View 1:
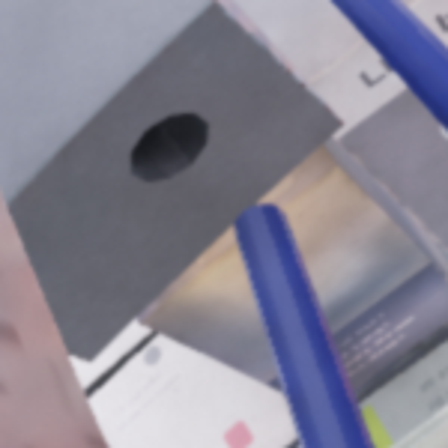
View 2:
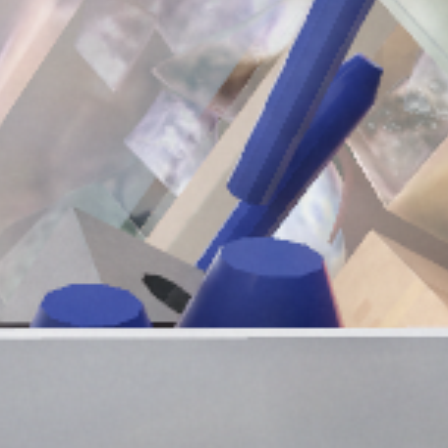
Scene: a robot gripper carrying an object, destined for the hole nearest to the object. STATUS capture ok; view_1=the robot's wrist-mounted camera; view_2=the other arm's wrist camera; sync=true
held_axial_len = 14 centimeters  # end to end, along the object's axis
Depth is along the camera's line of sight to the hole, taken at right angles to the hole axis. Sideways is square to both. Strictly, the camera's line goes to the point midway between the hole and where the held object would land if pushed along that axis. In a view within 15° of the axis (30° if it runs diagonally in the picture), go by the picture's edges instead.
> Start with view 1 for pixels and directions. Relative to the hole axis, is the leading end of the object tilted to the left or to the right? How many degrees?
13° right
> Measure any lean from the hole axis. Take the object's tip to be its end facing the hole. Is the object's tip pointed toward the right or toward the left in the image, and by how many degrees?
Toward the right, 13°
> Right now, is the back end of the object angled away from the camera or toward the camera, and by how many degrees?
Toward the camera, 13 degrees
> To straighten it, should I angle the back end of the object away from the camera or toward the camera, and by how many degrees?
Away from the camera, 13 degrees
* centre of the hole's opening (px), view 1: (169,148)
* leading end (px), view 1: (259,223)
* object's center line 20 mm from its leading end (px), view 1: (292,319)
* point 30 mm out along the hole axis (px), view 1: (265,274)
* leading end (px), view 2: (247,191)
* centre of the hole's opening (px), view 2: (174,297)
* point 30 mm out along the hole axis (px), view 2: (276,156)
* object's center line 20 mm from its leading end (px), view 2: (297,92)
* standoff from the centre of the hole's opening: 21.7 mm
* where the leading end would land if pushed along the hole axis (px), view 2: (176,290)
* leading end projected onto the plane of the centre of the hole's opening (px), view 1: (191,135)
